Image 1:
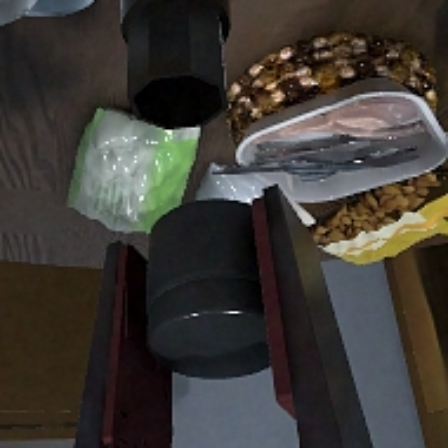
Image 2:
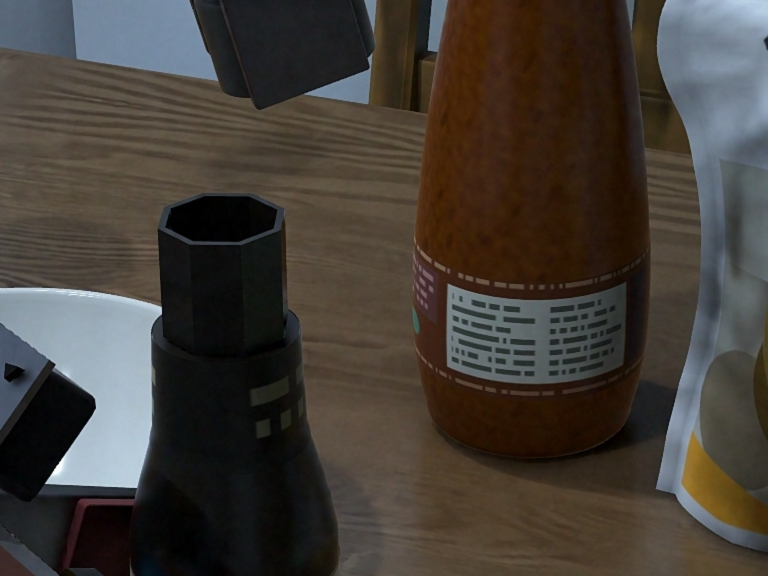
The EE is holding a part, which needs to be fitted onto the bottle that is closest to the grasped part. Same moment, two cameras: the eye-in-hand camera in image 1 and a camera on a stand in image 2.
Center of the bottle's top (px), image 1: (178,103)
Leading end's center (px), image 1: (213,240)
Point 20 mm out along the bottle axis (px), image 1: (181,174)
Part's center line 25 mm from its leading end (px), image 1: (220,340)
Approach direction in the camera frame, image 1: [-0.04, -0.84, 0.55]
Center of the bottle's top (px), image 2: (222,218)
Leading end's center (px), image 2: (297,63)
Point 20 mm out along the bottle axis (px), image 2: (218,123)
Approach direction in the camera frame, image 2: [0.01, 0.90, 0.44]
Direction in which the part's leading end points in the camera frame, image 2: [0.26, 0.88, 0.40]
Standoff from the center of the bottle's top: 30.6 mm
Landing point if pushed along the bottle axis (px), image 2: (301,208)
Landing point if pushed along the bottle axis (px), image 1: (206,132)
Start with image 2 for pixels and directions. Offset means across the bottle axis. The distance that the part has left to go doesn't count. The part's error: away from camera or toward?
Away from the camera.
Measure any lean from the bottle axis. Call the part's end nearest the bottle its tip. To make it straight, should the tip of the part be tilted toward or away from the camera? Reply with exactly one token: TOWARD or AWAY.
AWAY
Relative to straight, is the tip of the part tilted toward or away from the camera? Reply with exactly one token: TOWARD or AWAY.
TOWARD
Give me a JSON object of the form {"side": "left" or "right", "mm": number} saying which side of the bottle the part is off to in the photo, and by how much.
{"side": "right", "mm": 15.5}
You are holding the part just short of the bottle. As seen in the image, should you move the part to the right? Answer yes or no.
No
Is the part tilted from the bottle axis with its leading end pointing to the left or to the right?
Right
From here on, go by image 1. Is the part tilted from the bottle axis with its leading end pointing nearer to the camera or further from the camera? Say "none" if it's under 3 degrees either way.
Further
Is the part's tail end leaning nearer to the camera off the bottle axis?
Yes
